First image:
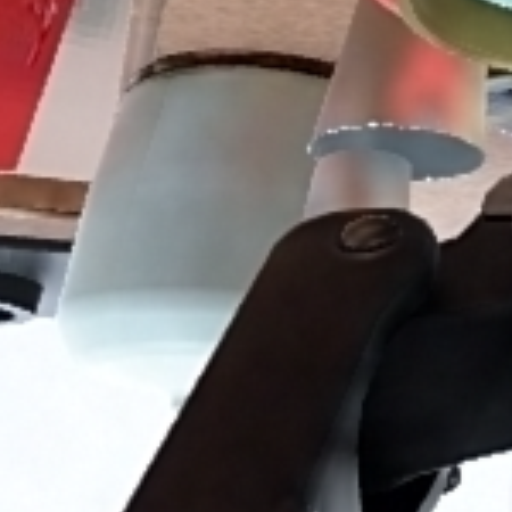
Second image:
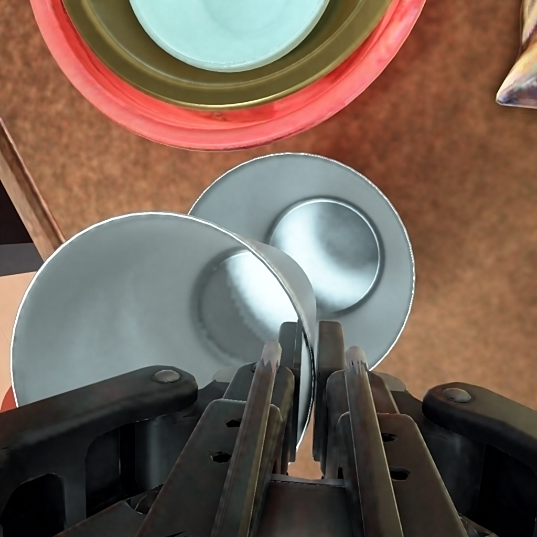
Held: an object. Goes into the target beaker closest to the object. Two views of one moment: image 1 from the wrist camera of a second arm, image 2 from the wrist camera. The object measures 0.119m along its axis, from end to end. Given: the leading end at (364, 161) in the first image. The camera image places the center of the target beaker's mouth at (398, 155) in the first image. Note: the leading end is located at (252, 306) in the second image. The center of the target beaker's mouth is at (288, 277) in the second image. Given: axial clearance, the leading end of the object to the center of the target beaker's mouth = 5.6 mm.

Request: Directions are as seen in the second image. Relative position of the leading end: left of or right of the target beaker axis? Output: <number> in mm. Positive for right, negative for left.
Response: -15.4
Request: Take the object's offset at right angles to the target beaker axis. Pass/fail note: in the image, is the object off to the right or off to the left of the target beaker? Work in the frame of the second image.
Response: Off to the left
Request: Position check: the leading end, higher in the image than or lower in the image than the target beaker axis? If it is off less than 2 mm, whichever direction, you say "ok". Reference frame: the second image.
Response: lower
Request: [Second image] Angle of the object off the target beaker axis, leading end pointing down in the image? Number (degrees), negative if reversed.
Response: +1
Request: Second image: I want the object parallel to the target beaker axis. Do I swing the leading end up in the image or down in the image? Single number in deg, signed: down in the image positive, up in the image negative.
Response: -1
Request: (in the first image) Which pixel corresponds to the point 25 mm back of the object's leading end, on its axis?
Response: (359, 200)
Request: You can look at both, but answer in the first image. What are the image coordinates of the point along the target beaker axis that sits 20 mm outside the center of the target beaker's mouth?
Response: (393, 185)
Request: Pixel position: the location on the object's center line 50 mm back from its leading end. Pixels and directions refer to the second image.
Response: (224, 325)
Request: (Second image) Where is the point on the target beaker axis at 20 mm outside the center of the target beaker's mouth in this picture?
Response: (279, 282)
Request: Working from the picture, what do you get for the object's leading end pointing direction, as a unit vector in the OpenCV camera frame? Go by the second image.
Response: [0.18, -0.07, 0.98]
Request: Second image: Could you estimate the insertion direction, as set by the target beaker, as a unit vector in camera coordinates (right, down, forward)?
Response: [0.21, -0.09, 0.97]
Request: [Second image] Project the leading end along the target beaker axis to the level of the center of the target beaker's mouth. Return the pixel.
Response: (255, 305)
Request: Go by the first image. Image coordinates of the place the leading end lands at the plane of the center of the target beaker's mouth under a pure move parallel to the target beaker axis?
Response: (366, 153)
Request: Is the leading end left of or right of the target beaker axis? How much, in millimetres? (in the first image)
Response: left, 20.3 mm
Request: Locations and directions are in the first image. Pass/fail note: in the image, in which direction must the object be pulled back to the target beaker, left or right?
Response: Right
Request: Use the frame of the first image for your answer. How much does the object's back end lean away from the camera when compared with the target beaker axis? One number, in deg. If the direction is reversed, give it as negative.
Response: 0
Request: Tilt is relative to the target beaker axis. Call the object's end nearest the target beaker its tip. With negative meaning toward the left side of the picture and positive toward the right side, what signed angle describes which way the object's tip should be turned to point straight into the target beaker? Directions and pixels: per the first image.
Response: +2°
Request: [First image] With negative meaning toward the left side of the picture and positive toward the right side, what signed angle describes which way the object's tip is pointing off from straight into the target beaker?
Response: -2°
